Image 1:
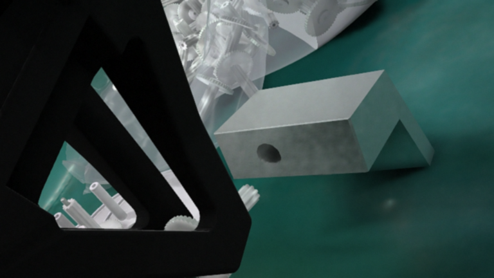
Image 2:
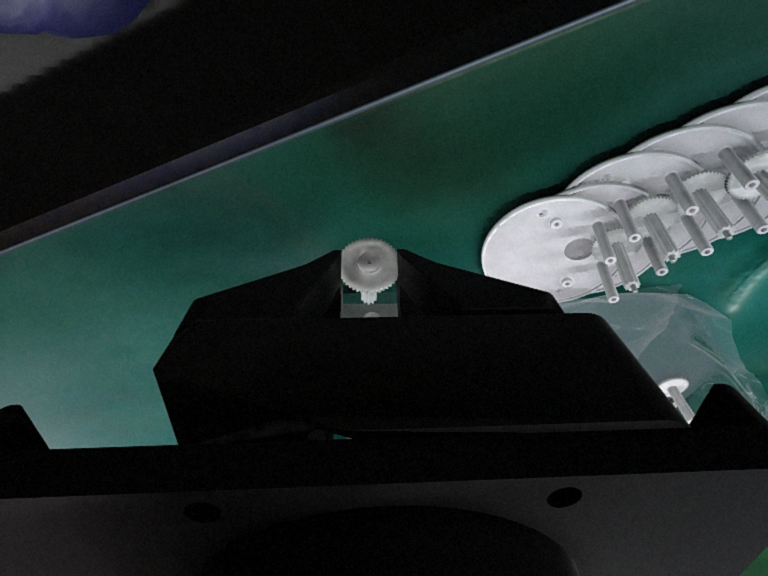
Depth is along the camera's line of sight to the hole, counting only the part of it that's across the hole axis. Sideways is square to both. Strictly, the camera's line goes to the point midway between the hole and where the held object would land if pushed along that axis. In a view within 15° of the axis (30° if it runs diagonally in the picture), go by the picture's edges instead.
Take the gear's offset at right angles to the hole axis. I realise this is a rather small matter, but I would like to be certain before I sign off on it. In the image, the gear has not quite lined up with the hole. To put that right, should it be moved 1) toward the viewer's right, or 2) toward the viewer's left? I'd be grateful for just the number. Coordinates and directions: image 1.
2
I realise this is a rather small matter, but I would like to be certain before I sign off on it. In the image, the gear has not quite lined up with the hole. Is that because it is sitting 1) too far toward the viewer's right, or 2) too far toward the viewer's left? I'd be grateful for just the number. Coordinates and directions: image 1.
1
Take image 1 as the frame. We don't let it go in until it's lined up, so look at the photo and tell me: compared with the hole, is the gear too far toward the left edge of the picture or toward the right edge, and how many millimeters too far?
Toward the right edge, 3.1 mm
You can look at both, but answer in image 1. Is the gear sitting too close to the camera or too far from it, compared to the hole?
Too far
